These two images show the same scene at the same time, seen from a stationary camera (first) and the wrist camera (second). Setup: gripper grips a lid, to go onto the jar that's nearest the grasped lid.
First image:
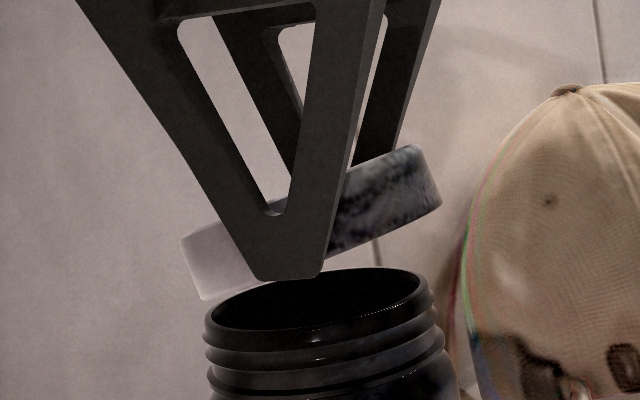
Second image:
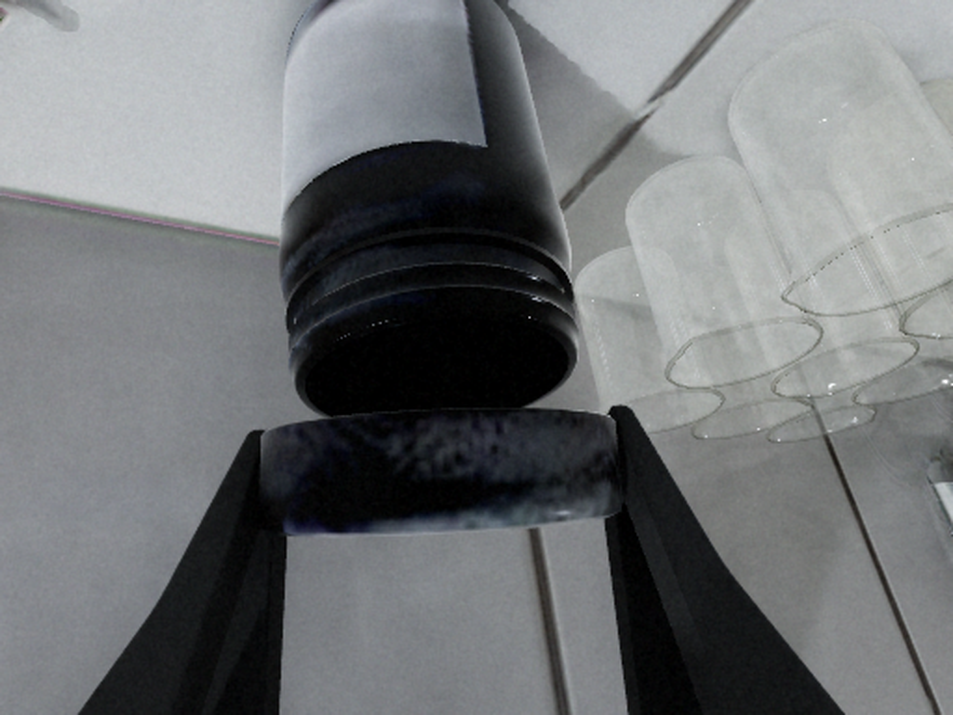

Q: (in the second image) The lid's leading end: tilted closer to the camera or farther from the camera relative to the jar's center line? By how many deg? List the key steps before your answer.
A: If it were straight, the lid would be seen about 71° from end-on
It's seen about 85° from end-on
Its back end leans 85 - 71 = 14° farther from the camera, so its leading end points closer to the camera
Answer: 14° closer
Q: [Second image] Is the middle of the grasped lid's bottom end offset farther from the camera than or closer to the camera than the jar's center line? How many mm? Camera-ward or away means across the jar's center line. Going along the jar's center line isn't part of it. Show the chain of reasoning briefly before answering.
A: The second image: leading end at (441, 430), jar at (439, 384)
The first image: leading end at (322, 251), jar at (315, 296)
Let g be the gap along the axis, d the offset away from the second image's camera, and s the offset to the right in the second image
s ≈ -0.7 mm
In the second image it looks 8.8 mm out along the axis: 0.92 g + 0.4 d = 8.8
In the first image it looks 3.7 mm across the axis (right is positive): -0.96 d - 0.29 s = 3.7
Solving: g = 11.1 mm, d = -3.6 mm
Answer: 3.6 mm closer
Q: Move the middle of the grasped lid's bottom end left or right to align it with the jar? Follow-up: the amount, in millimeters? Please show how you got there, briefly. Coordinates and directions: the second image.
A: Leading end at (441, 430), jar at (439, 384)
Gap along the axis ≈ 11.2 mm
Pushed straight on, it lands at (435, 377)
Its miss has a component of 3.5 px left
Scale that way ≈ 4.94 px/mm
Offset = 3.5 / 4.94 = 0.7 mm
Answer: 0.7 mm right
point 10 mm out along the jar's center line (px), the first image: (308, 258)
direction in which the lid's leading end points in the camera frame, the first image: [0.37, 0.93, 0.02]
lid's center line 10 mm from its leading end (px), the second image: (443, 483)
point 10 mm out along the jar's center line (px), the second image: (444, 430)
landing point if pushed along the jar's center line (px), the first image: (330, 294)
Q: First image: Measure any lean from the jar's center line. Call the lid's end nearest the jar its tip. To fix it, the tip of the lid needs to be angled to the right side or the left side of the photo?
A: It needs to be angled to the left side.
